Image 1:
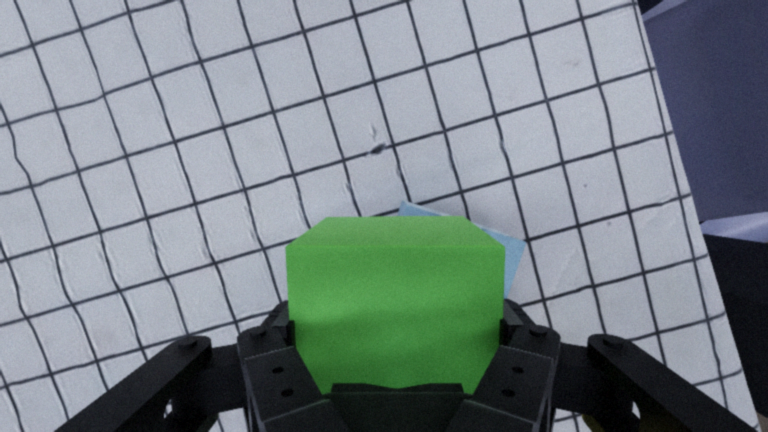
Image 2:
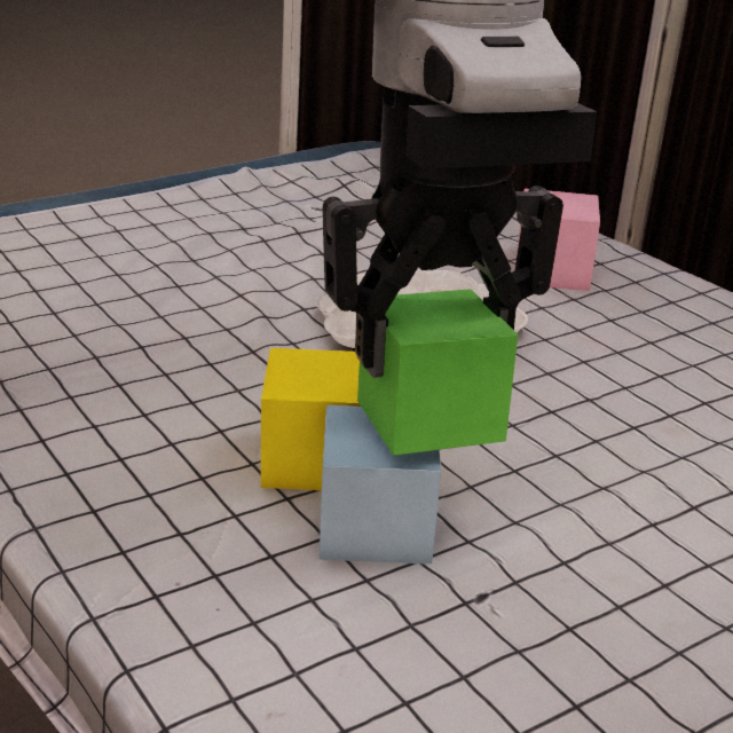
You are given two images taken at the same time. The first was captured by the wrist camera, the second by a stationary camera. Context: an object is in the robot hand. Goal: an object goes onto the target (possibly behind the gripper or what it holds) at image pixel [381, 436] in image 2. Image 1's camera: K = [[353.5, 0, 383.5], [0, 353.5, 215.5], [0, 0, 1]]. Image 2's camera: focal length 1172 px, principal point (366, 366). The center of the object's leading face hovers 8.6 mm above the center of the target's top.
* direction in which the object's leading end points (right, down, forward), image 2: [-0.05, 0.90, 0.43]
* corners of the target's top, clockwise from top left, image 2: (326, 404), (436, 409), (441, 470), (321, 465)
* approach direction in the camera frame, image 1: [0.01, -0.08, 1.00]
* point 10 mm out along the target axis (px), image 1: (450, 288)
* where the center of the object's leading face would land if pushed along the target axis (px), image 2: (428, 433)
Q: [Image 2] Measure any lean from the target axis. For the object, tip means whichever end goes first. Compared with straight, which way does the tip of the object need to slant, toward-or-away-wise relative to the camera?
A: Away from the camera
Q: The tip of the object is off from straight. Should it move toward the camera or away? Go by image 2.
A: away
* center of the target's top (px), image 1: (447, 282)
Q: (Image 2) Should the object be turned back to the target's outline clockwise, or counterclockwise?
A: clockwise
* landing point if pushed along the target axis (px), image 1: (394, 276)
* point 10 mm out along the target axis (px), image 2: (382, 422)
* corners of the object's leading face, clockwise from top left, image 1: (325, 216), (463, 215), (461, 343), (330, 343)
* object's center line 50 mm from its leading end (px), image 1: (395, 321)
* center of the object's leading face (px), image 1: (395, 281)
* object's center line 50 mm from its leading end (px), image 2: (435, 347)
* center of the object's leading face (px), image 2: (429, 421)
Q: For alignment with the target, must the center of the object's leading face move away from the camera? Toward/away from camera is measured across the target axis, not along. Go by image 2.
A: no
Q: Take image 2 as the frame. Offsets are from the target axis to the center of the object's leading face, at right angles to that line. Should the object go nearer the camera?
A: Yes
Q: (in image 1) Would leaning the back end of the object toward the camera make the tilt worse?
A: No
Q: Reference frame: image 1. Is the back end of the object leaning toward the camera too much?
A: No
